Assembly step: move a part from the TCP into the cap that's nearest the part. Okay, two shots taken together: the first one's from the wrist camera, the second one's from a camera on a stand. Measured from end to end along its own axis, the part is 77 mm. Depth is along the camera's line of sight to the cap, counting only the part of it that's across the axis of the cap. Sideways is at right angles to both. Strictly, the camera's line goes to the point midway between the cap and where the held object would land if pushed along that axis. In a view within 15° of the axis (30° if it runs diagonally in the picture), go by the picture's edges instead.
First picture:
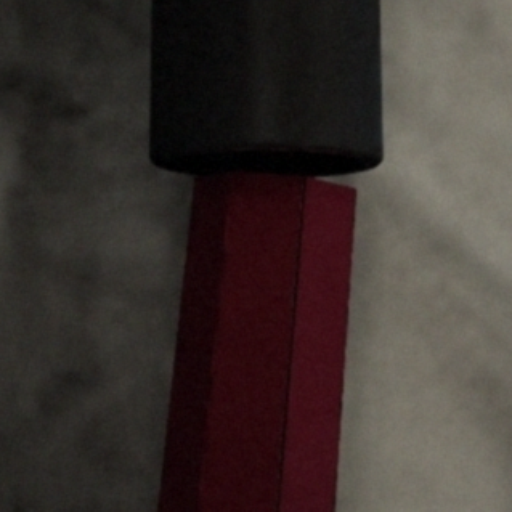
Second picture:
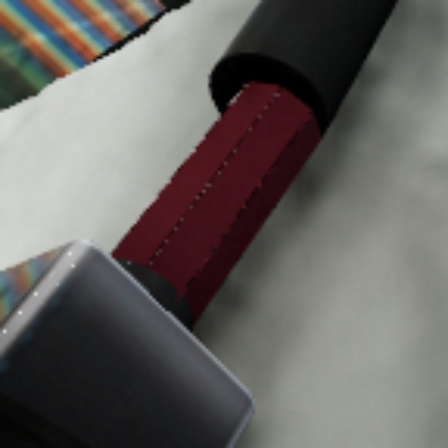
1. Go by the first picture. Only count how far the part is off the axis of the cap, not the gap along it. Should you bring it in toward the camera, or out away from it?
In toward the camera

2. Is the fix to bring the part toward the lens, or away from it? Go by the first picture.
Toward the lens, 2.0 mm.

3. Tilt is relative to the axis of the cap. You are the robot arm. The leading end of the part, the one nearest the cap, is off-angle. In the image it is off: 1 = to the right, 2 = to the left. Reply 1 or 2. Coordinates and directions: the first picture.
1

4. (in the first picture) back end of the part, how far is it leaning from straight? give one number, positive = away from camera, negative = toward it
-4°

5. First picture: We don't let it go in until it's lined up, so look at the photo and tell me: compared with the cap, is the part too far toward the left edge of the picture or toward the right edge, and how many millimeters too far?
Toward the right edge, 0.8 mm

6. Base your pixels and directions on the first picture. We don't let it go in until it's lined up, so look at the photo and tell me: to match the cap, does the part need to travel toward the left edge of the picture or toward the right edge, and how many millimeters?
Toward the left edge, 0.8 mm

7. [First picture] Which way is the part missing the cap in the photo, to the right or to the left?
It's missing it to the right.
